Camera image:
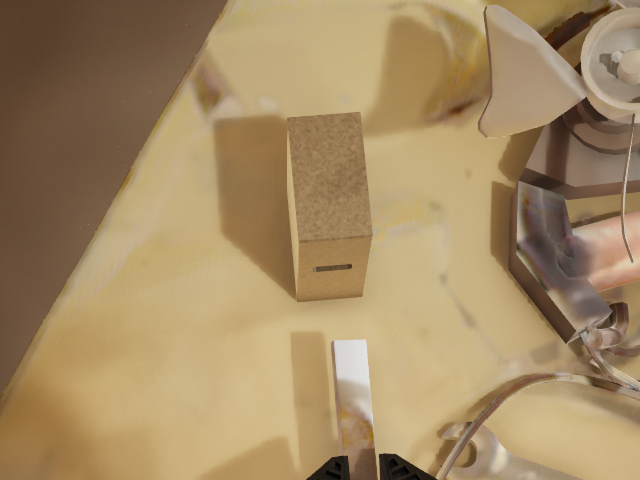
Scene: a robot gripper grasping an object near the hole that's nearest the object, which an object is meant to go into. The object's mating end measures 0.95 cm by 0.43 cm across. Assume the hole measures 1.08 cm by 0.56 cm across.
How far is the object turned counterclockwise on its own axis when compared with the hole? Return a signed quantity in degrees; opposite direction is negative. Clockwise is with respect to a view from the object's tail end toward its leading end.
-11
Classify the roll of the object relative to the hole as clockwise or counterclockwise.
clockwise
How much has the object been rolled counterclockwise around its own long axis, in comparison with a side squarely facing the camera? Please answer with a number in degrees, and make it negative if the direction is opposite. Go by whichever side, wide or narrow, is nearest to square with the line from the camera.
-14
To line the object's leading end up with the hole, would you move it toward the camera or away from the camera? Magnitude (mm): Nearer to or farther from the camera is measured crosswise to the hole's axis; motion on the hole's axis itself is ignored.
toward, 3 mm
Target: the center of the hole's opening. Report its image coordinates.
(332, 268)
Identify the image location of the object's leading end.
(348, 341)
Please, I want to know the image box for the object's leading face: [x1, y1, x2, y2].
[329, 339, 366, 343]
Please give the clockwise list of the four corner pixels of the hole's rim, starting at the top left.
(312, 267), (352, 263), (351, 269), (312, 272)
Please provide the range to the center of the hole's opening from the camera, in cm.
50.4 cm
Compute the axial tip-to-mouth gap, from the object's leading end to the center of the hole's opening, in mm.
20 mm
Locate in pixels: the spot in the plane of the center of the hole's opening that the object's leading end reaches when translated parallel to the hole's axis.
(341, 270)
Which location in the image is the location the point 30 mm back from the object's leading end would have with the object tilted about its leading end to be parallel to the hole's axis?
(358, 450)
